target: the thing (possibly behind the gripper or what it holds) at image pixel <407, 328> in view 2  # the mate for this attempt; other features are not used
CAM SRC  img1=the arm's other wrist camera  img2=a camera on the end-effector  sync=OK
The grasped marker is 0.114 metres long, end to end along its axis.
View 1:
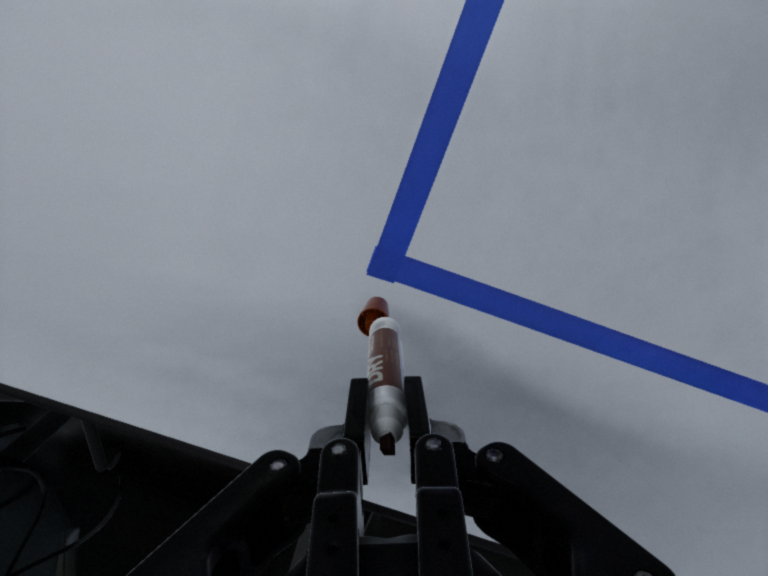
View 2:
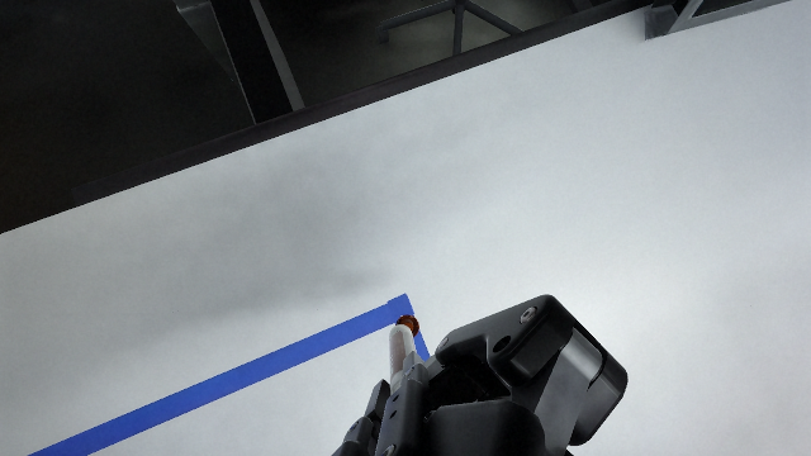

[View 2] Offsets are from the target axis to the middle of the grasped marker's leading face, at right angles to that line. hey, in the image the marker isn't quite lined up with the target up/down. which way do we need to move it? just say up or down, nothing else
up
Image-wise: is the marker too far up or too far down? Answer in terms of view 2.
Too far down
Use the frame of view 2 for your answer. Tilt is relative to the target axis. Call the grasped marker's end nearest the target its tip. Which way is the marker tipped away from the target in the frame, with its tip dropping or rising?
rising
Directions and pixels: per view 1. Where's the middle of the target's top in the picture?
x=372, y=327
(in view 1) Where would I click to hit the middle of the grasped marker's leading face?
x=385, y=331
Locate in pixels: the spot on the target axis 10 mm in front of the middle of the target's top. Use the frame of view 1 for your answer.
x=370, y=335
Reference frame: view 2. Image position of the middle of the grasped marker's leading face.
x=400, y=335
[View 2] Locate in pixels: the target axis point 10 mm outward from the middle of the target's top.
x=408, y=330
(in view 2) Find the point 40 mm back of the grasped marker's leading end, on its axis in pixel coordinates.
x=403, y=355
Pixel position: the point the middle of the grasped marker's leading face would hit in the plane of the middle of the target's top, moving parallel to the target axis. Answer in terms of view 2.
x=400, y=334
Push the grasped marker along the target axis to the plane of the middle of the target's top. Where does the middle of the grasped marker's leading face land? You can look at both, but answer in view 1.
x=385, y=327
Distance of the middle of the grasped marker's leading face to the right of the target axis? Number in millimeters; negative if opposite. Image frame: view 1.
8
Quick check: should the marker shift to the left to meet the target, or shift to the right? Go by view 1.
It should shift to the left.
